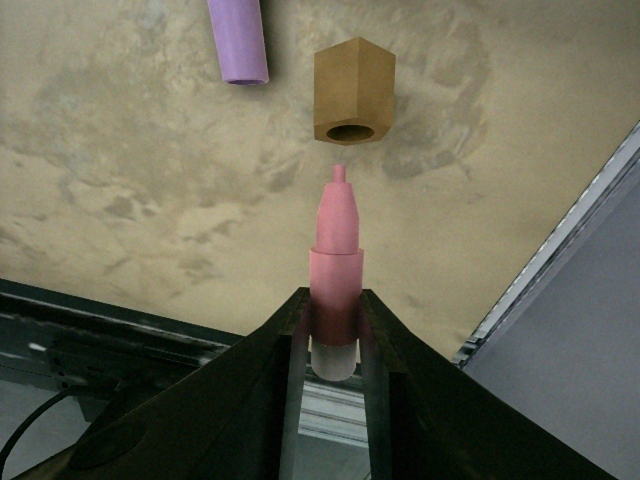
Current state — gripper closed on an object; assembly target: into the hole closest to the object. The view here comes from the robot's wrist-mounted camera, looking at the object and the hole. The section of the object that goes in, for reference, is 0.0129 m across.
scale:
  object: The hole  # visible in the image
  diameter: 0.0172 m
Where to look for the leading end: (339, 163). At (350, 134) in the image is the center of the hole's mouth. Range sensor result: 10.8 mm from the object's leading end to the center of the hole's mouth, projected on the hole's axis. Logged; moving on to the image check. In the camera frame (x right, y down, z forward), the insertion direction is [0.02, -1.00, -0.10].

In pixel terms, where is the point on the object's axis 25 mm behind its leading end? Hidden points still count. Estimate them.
(337, 233)
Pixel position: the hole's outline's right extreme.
(374, 133)
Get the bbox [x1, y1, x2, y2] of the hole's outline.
[326, 124, 374, 141]
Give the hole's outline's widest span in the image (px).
48
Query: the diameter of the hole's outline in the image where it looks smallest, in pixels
16
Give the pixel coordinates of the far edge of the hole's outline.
(349, 141)
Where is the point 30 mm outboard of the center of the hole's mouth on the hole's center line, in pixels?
(347, 217)
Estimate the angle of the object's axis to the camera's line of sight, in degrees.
80.5
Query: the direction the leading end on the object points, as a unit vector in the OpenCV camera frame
[0.02, -0.99, -0.15]
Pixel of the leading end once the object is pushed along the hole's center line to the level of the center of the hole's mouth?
(340, 131)
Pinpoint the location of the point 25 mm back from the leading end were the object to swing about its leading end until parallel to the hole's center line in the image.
(338, 233)
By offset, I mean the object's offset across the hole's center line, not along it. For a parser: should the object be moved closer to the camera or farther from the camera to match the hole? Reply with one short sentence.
It should be moved farther from the camera.
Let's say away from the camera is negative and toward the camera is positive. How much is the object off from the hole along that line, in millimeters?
+3 mm
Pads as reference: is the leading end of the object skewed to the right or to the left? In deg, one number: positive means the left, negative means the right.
-1.0
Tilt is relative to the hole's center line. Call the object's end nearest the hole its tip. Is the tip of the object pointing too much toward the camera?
Yes
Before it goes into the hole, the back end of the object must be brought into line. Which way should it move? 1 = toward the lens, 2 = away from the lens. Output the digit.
1
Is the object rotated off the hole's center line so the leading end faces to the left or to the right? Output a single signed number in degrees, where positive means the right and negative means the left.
0.5
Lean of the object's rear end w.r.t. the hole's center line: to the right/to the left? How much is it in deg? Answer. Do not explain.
0.5 degrees left
